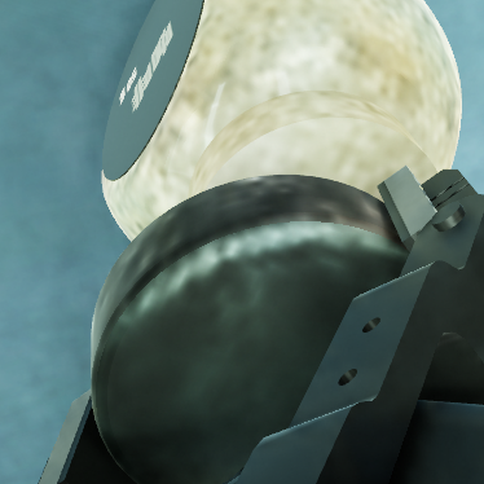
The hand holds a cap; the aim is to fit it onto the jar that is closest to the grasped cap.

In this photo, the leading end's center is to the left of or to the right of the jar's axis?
left
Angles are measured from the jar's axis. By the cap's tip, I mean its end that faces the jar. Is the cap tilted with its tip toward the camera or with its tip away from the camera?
It's tilted 4° with its tip away from the camera.
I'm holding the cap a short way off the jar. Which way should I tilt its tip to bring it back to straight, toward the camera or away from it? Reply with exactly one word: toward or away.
toward
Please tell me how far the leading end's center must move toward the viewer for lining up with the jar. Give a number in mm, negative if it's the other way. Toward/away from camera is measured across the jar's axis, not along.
2
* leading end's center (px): (272, 330)
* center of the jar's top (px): (322, 236)
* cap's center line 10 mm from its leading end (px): (281, 362)
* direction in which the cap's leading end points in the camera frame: [-0.25, -0.45, 0.86]
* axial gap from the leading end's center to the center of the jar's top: 22 mm
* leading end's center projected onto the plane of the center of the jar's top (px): (254, 264)
